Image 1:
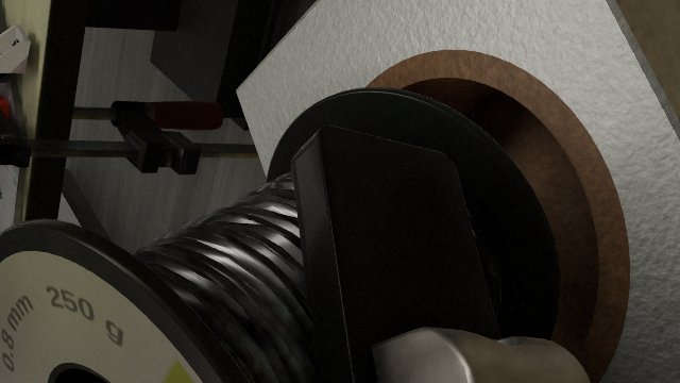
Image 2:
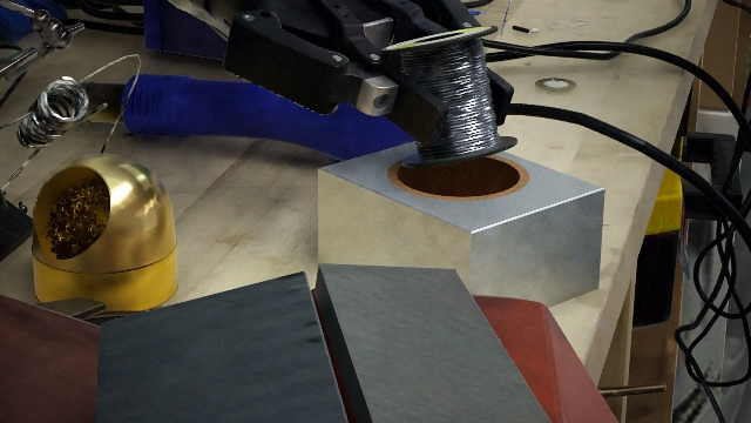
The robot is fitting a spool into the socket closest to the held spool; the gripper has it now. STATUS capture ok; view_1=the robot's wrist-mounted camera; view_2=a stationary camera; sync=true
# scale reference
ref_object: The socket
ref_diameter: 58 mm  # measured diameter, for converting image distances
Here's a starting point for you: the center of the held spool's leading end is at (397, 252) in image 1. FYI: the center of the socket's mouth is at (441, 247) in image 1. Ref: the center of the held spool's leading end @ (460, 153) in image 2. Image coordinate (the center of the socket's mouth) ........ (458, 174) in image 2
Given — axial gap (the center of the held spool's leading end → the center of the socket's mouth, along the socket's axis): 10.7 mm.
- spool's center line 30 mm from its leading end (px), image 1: (274, 344)
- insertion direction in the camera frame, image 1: [0.75, -0.10, 0.66]
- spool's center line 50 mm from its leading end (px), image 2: (439, 48)
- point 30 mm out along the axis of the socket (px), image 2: (460, 114)
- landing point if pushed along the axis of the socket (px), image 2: (459, 175)
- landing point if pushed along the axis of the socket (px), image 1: (439, 242)
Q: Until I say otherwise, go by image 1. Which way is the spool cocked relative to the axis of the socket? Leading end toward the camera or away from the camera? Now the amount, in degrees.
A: away, 5.0°
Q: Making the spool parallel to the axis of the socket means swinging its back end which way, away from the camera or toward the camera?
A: away
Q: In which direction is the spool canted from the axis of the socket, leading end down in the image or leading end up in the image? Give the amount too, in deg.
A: up, 16.2°
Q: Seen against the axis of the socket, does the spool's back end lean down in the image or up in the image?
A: down
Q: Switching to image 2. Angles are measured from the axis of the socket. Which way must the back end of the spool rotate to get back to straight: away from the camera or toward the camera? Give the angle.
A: Toward the camera, 11.4°
